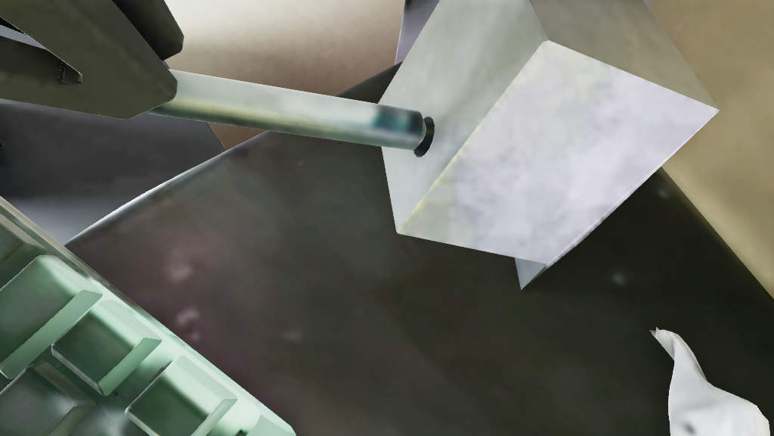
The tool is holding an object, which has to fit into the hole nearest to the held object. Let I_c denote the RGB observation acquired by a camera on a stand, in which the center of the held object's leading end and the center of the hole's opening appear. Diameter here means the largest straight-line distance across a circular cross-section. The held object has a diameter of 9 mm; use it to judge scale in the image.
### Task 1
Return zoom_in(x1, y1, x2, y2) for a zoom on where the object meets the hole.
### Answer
zoom_in(290, 10, 510, 230)
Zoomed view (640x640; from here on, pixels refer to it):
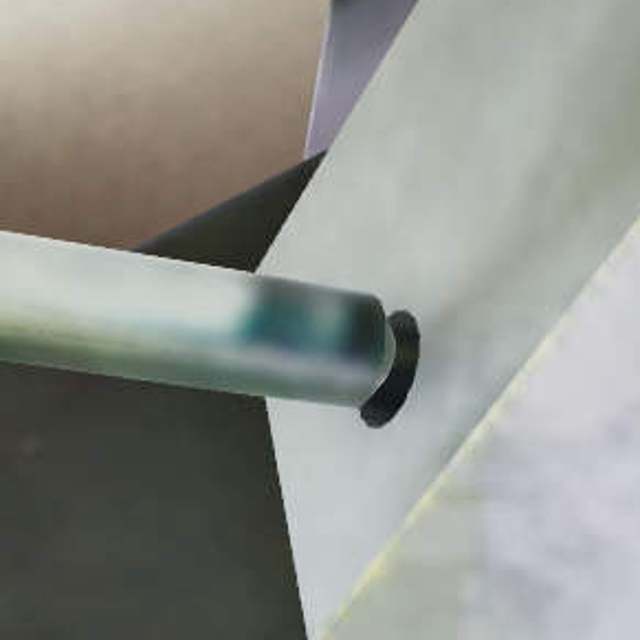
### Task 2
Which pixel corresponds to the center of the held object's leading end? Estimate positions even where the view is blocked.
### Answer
(384, 354)
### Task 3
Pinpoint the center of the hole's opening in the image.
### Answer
(387, 369)
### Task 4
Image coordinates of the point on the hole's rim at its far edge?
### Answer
(362, 361)
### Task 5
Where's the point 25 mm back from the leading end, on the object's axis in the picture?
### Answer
(74, 307)
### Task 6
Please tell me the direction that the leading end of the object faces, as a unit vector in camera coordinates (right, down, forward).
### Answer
[0.93, 0.09, 0.36]
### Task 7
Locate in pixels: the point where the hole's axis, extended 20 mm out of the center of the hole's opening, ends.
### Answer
(159, 303)
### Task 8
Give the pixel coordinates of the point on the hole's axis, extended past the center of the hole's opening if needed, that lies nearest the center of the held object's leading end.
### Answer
(367, 363)
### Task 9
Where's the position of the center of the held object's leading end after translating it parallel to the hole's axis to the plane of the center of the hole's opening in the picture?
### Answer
(405, 360)
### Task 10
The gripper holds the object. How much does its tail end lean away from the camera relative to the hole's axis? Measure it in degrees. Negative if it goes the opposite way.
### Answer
3.0
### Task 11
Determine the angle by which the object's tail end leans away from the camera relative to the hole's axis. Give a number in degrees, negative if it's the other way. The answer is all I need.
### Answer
3.0
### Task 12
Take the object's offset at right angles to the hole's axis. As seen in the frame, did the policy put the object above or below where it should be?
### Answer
Above
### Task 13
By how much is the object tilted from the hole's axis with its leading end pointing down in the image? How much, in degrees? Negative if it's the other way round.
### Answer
-6.8
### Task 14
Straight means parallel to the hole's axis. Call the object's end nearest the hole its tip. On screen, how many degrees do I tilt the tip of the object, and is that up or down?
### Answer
6.8°, down
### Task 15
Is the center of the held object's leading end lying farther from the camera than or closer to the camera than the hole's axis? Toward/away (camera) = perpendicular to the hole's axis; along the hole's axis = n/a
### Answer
Closer
